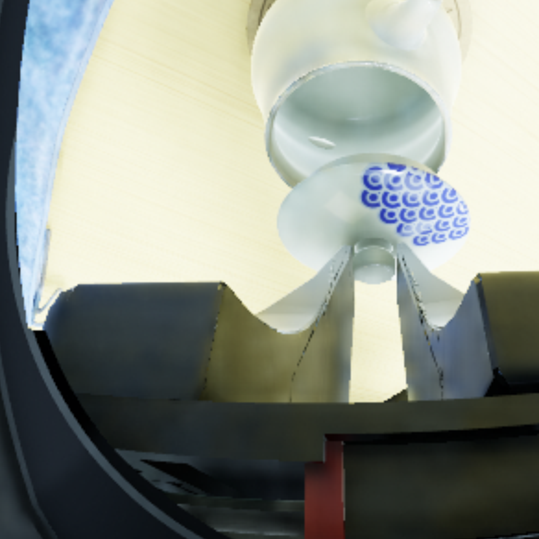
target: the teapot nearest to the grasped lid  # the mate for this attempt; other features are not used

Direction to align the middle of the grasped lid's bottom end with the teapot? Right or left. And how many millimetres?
Left, 4 mm
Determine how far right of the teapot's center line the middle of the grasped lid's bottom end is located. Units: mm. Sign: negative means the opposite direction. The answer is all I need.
4
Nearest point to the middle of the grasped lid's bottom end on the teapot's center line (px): [359, 164]
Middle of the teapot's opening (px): [358, 144]
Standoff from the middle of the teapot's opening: 11 mm
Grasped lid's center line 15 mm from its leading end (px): [373, 240]
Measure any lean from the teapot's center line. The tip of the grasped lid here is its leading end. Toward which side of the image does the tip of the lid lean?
Right
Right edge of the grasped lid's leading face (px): [449, 203]
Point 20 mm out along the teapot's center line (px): [360, 185]
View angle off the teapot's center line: 38°
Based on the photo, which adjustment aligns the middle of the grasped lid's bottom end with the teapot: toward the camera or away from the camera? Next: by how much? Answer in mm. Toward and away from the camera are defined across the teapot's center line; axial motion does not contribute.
Toward, 18 mm
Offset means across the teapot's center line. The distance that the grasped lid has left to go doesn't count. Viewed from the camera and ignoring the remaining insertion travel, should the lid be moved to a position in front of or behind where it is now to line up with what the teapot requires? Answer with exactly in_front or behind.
in_front
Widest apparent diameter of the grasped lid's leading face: 151 px
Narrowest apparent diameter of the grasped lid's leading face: 97 px
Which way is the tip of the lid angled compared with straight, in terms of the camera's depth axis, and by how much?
Toward the camera, 5°
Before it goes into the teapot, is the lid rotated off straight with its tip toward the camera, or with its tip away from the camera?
It's rotated with its tip toward the camera.
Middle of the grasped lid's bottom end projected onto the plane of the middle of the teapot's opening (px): [372, 183]
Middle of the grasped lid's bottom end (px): [373, 204]
